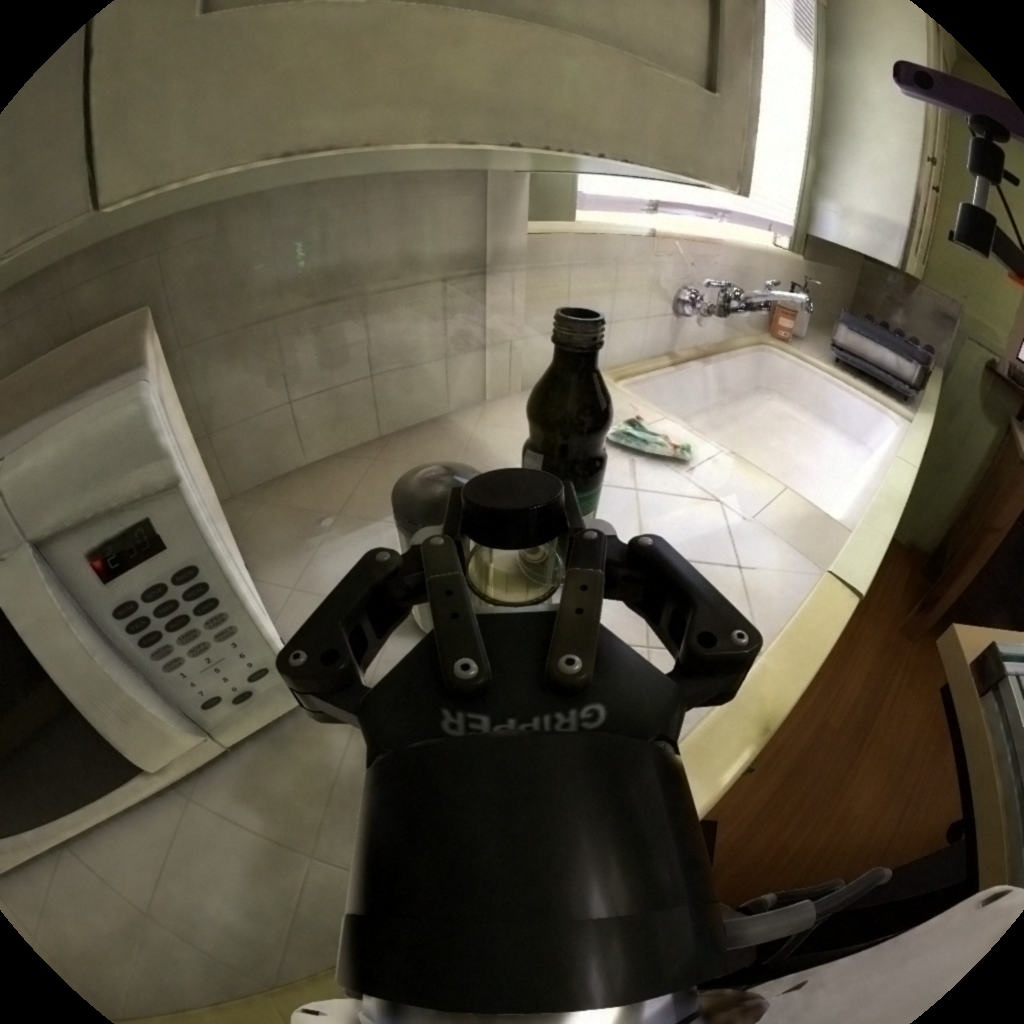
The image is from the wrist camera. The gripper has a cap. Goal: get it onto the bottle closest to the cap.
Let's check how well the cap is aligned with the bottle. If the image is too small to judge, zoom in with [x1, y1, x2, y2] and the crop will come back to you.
[440, 450, 590, 600]
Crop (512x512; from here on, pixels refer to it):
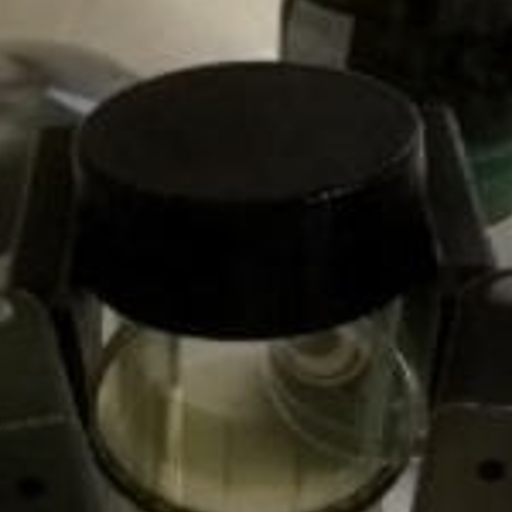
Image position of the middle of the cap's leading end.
(253, 249)
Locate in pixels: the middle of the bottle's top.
(255, 321)
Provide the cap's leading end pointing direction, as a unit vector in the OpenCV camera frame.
[0.04, 0.88, 0.47]
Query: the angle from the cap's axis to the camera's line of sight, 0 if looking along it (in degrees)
60.7°
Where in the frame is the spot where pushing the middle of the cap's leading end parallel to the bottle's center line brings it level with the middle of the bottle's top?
(250, 321)
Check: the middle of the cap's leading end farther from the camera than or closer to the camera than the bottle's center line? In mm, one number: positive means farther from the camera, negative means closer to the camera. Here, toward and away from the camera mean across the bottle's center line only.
0
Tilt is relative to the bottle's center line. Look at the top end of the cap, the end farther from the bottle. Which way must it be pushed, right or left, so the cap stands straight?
Right
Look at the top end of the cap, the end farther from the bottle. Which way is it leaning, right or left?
Left
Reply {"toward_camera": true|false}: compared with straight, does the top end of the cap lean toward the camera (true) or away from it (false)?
{"toward_camera": false}
